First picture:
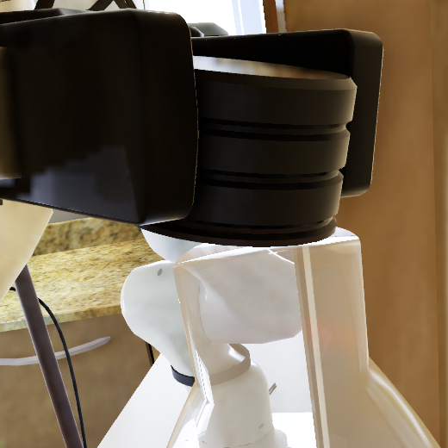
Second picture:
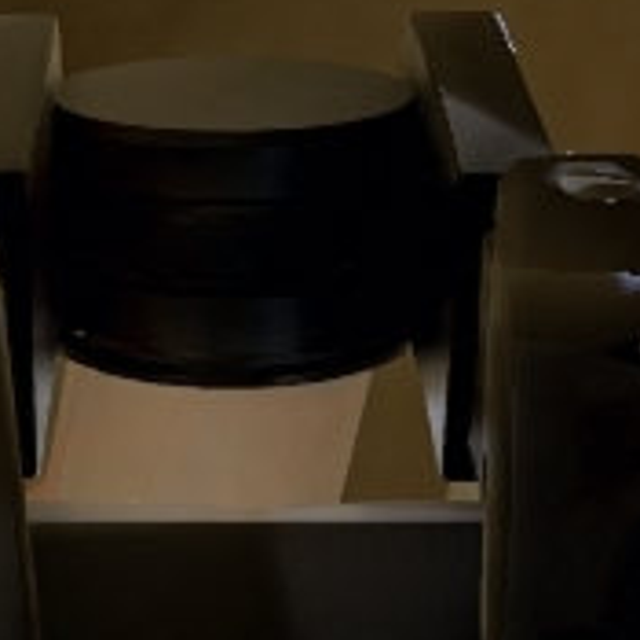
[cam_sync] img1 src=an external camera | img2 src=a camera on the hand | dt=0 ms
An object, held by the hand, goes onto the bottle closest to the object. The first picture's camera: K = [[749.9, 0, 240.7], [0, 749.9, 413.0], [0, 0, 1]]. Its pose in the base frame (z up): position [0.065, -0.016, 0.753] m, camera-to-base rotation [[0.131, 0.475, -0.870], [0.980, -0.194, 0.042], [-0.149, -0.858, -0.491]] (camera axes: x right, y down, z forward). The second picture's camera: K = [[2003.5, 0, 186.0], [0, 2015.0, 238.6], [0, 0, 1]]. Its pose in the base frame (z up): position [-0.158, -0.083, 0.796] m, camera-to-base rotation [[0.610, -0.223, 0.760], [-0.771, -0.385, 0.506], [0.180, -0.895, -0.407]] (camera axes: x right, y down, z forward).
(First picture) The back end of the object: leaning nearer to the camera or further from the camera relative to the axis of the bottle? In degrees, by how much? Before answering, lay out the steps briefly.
If it were straight, the object would be seen about 75° from end-on
It's seen about 77° from end-on
Its back end leans 77 - 75 = 2° further from the camera, so its bottom points nearer to the camera
Answer: 2° further
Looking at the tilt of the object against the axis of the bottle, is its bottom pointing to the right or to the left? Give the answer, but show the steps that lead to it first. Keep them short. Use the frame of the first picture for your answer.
Bottom at (227, 217)
10 mm back along its center line: (233, 140)
If it were straight, that would be at (214, 141)
The difference has a component of 18.2 px to the right
At about 7.7 px/mm, that's 18.2 / 7.7 = 2.4 mm
Its back end leans asin(2.4 / 10) = 14° that way, so its bottom points to the left
Answer: Left
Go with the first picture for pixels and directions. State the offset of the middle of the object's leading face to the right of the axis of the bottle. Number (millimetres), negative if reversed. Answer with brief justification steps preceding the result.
Bottom at (227, 217), bottle at (265, 253)
Gap along the axis ≈ 4.2 mm
Pushed straight on, it lands at (231, 247)
Its miss has a component of 32.3 px to the left
Scale that way ≈ 7.36 px/mm
Offset = 32.3 / 7.36 = 4.4 mm
Answer: -4.4
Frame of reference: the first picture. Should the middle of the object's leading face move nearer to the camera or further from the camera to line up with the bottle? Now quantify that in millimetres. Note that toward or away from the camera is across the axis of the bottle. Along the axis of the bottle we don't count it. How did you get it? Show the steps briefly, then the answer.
The first picture: bottom at (227, 217), bottle at (265, 253)
The second picture: bottom at (231, 326), bottle at (225, 334)
Let g be the gap along the axis, d the offset away from the first picture's camera, and s the offset to the right in the first picture
s ≈ -4.4 mm
In the first picture it looks 5.6 mm out along the axis: 0.95 g + 0.31 d + 0.01 s = 5.6
In the second picture it looks 0.8 mm out along the axis: 0.9 g - 0.35 d + 0.27 s = 0.8
Solving: g = 4.2 mm, d = 5.2 mm
Answer: 5.2 mm nearer
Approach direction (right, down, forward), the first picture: [0.15, 0.86, 0.49]
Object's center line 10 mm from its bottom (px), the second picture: (231, 203)
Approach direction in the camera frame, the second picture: [-0.18, 0.90, 0.41]
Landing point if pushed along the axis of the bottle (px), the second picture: (221, 372)
